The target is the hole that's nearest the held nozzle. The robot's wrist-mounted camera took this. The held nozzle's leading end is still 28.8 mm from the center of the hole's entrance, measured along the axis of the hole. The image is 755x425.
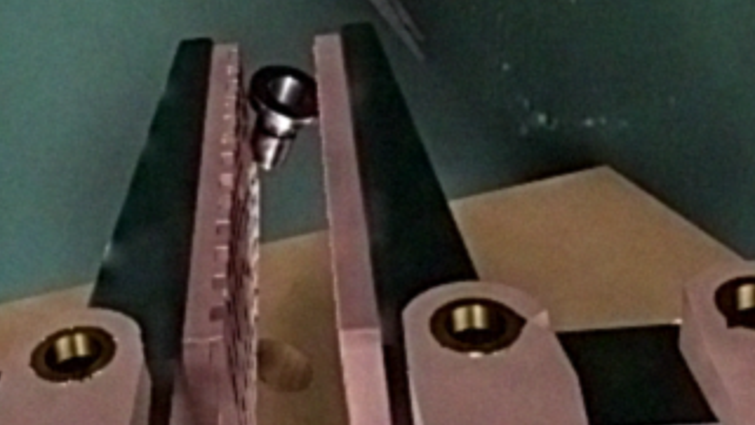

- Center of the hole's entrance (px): x=278, y=364
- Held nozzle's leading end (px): x=266, y=153
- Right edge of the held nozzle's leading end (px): x=286, y=162
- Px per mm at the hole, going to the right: 8.0
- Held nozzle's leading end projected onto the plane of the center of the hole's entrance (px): x=195, y=348
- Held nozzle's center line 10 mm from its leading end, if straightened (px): x=292, y=81
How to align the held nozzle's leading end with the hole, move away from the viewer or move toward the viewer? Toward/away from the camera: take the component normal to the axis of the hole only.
Away
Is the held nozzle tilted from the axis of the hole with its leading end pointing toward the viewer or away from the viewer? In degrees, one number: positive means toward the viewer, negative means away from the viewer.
-15
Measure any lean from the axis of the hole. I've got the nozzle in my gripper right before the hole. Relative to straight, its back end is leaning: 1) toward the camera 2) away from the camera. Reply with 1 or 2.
1
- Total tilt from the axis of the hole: 15 deg
